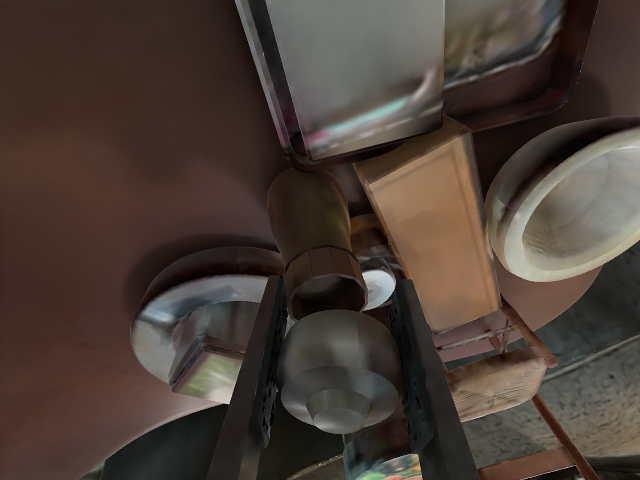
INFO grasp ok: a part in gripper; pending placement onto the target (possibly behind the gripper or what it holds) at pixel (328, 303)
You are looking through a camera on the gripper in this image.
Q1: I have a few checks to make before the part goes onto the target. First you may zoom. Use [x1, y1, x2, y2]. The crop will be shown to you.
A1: [210, 220, 460, 470]
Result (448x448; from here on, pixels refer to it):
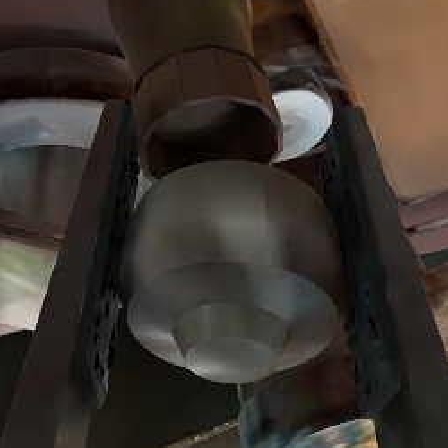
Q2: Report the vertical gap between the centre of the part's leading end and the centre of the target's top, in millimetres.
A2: 24.1
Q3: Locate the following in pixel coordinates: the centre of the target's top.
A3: (212, 150)
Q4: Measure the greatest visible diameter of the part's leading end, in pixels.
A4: 199
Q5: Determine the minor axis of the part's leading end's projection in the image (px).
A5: 126
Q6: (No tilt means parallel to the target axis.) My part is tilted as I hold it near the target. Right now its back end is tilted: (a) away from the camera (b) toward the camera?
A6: b
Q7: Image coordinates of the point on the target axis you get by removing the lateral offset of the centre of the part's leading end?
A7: (231, 236)
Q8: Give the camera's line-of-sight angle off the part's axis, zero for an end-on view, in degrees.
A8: 53
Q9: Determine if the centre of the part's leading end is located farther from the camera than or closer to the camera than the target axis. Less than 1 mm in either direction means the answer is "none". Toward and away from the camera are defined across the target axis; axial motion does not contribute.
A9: closer
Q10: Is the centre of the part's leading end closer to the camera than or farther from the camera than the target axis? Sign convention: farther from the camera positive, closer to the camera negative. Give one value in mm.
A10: -2.9
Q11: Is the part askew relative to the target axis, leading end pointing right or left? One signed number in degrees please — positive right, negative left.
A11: 10
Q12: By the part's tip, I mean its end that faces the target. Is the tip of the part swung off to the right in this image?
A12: Yes.
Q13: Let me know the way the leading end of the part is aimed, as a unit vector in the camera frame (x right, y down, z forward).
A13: [0.05, -0.55, 0.83]
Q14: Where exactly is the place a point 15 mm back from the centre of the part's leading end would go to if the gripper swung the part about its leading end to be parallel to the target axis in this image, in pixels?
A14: (246, 299)
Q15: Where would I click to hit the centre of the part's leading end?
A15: (230, 228)
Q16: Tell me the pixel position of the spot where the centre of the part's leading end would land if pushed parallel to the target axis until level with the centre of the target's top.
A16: (211, 142)
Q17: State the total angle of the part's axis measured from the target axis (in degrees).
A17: 11
